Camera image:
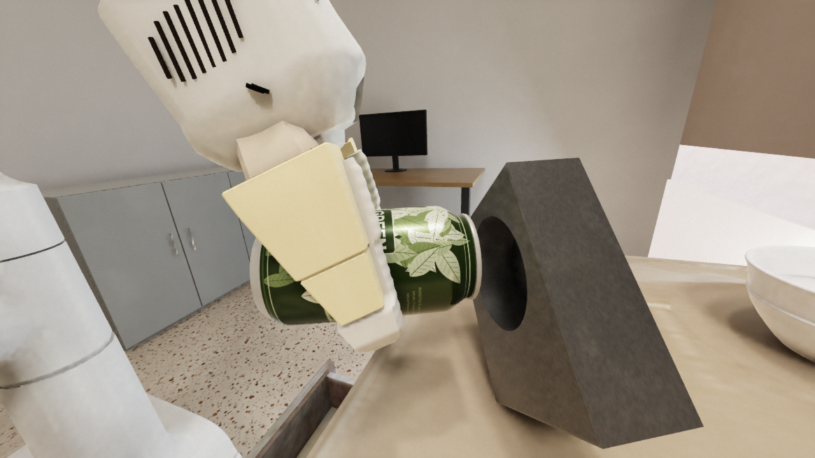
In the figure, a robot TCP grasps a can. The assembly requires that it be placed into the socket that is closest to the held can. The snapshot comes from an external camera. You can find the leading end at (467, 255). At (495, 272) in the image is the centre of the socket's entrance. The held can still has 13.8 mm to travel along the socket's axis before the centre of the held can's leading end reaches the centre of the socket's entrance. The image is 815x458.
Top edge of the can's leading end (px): (462, 214)
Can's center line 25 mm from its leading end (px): (428, 258)
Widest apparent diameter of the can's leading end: 86 px
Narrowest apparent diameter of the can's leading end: 25 px
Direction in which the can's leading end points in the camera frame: [0.99, -0.06, 0.08]
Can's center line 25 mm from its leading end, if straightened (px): (429, 260)
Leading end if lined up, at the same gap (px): (474, 274)
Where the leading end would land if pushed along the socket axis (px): (487, 253)

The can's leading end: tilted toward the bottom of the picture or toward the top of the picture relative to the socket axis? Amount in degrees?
2° down

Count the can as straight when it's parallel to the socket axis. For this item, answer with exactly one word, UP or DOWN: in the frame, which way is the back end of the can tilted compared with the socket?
UP

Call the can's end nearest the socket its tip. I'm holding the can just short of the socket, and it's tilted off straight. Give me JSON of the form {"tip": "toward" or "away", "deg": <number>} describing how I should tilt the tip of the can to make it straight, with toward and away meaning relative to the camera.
{"tip": "away", "deg": 3}

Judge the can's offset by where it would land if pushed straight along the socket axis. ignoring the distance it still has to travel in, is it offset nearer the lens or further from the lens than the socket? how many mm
further from the lens, 7 mm

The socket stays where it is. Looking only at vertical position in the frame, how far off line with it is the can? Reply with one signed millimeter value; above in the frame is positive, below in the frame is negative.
+12 mm

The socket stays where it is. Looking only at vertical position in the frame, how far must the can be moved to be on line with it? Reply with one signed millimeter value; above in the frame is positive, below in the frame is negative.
-12 mm
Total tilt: 3°
